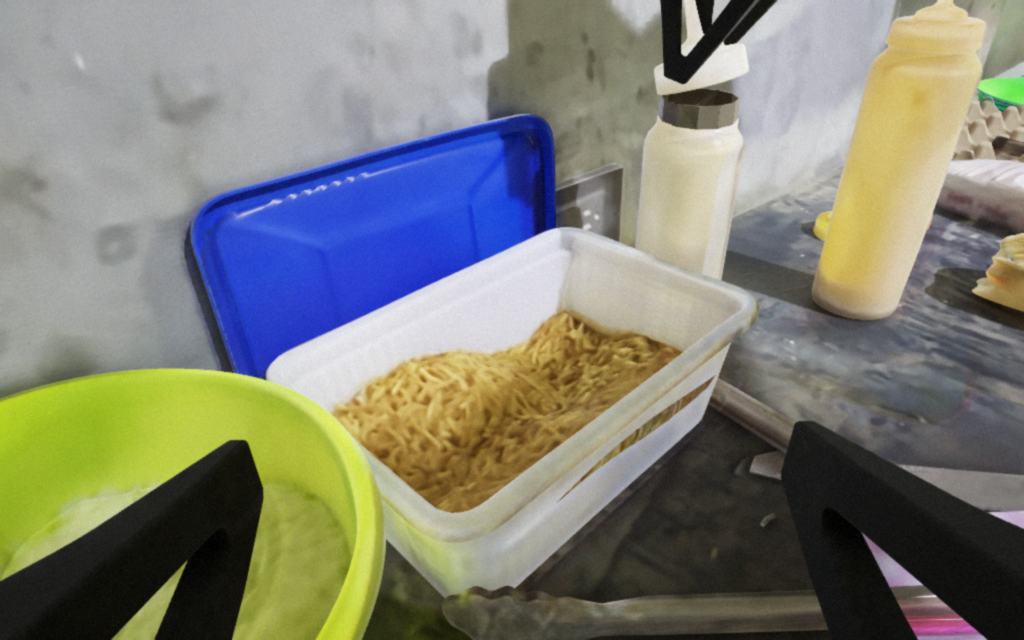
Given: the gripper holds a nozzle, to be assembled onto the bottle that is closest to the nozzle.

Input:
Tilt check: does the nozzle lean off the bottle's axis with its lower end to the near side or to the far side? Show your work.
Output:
If it were straight, the nozzle would be seen about 78° from end-on
It's seen about 85° from end-on
Its rear end leans 85 - 78 = 7° to the far side, so its lower end points to the near side
Answer: near side
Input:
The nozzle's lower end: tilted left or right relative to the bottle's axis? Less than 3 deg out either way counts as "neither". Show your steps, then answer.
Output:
Lower end at (702, 83)
30 mm back along its center line: (694, 34)
If it were straight, that would be at (708, 32)
The difference has a component of 14.1 px left
At about 1.67 px/mm, that's 14.1 / 1.67 = 8.4 mm
Its rear end leans asin(8.4 / 30) = 16° that way, so its lower end points right
Answer: right
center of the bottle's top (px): (699, 96)
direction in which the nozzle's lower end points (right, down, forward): [0.27, 0.89, 0.36]
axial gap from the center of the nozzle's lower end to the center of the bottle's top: 8.3 mm
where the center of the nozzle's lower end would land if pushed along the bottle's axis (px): (700, 96)
